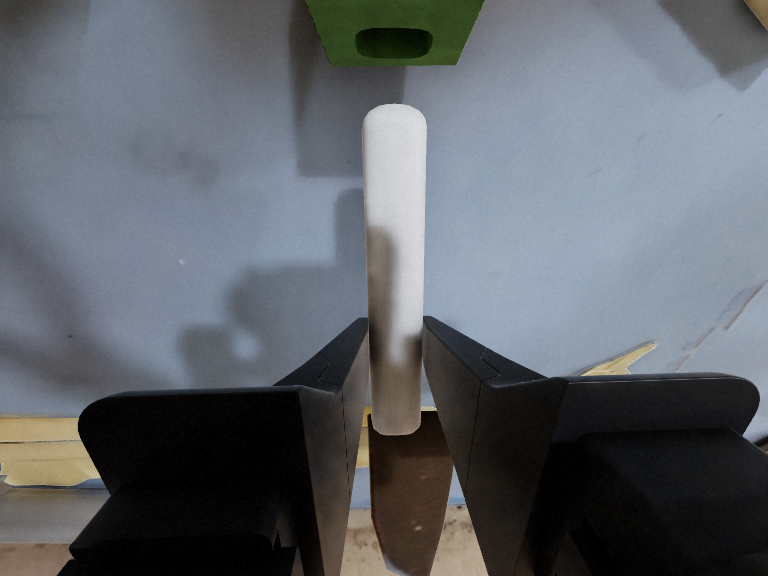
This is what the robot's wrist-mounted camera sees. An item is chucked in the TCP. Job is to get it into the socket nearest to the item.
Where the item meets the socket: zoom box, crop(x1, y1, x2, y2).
crop(210, 0, 650, 440)
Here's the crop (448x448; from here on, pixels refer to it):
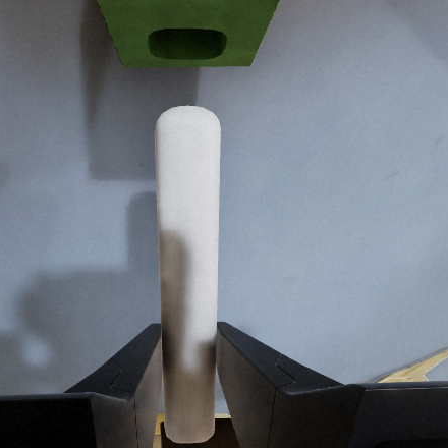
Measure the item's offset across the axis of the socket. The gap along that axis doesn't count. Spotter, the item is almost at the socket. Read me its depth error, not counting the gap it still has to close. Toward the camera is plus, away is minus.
-8 mm
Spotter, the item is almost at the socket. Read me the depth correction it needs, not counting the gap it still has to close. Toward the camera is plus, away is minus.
+8 mm
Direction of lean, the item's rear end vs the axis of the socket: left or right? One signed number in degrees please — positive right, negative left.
+1
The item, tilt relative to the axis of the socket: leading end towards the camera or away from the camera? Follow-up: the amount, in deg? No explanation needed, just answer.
Towards, 1°
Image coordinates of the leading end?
x=187, y=107
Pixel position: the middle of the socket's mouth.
x=186, y=45
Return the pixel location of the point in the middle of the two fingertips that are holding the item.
x=184, y=335
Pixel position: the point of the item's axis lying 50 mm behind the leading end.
x=188, y=272
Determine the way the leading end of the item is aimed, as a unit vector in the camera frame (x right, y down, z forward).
[-0.01, -0.97, -0.26]
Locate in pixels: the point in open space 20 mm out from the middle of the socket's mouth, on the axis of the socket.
x=186, y=129
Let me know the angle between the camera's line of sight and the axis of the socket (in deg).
64°
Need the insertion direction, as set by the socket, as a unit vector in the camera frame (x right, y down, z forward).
[0.00, -0.97, -0.25]
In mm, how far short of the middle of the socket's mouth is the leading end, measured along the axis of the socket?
12 mm
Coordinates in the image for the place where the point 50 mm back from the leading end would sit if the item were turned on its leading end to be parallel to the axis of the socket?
x=186, y=272
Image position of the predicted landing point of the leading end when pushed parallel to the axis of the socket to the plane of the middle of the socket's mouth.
x=187, y=61
